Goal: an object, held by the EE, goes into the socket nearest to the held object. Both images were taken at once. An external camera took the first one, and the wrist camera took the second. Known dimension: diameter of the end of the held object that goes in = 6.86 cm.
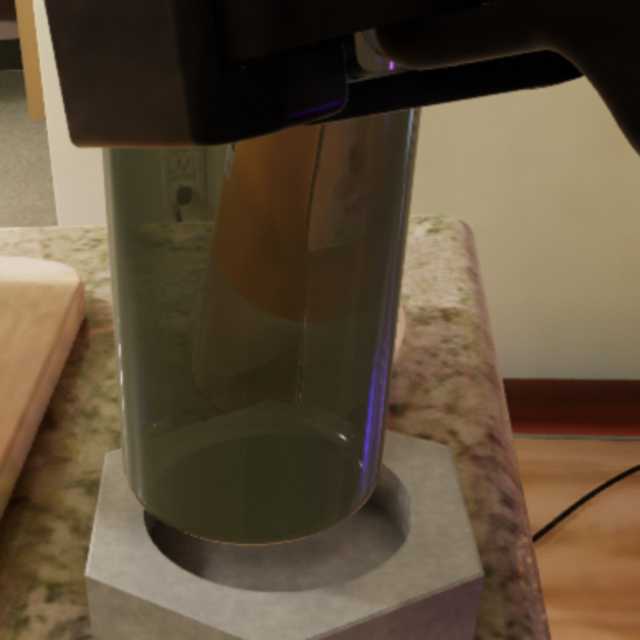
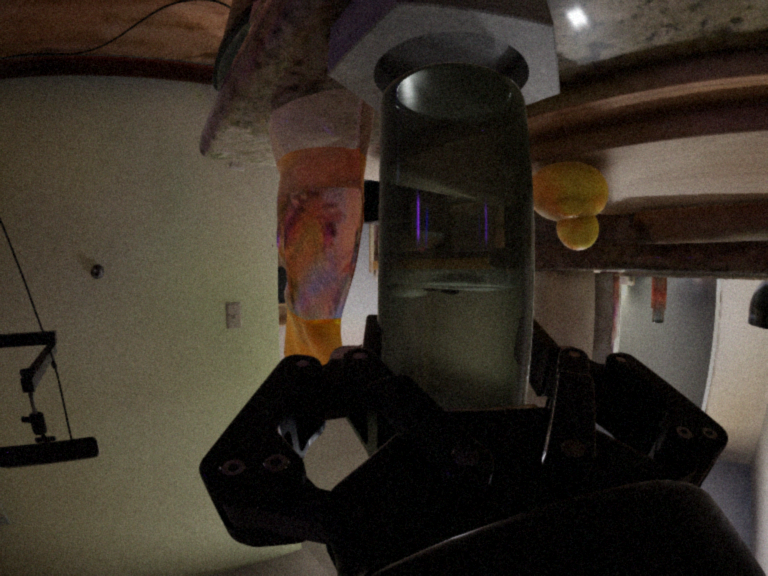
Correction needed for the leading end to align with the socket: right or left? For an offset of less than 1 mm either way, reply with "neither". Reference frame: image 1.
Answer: Right

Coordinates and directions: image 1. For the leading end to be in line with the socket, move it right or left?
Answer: Right

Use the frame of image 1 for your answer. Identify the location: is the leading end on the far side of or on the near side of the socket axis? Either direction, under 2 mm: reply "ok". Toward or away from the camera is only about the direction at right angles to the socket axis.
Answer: Far side

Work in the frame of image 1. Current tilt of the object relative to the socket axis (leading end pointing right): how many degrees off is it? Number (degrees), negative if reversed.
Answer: -1
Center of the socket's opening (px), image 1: (275, 506)
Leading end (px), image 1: (249, 479)
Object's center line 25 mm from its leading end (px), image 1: (250, 401)
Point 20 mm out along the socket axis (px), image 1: (276, 444)
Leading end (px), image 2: (452, 94)
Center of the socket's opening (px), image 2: (451, 78)
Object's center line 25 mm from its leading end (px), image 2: (454, 140)
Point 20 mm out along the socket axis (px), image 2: (454, 115)
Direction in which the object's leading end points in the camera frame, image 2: [0.01, -1.00, -0.04]
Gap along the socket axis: 4 mm
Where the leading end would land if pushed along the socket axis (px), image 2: (451, 88)
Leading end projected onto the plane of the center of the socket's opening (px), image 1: (249, 490)
